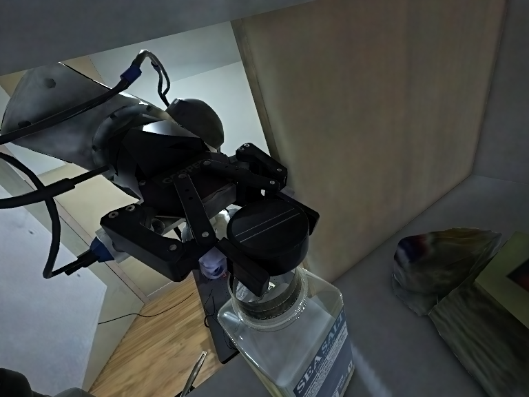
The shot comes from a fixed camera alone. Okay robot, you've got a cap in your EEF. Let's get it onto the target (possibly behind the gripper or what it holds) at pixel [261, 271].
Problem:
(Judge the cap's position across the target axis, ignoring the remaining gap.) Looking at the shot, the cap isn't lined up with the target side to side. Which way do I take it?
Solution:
Left
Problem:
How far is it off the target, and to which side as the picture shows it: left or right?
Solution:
13 mm to the right
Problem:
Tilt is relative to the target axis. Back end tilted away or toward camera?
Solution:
toward
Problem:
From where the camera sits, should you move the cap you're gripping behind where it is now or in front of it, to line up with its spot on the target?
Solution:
In front
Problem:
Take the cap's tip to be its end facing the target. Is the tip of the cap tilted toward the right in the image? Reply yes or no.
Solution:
no
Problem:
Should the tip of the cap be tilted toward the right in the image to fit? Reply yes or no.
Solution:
yes
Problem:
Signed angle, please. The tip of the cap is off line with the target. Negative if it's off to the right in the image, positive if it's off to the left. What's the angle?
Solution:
8°
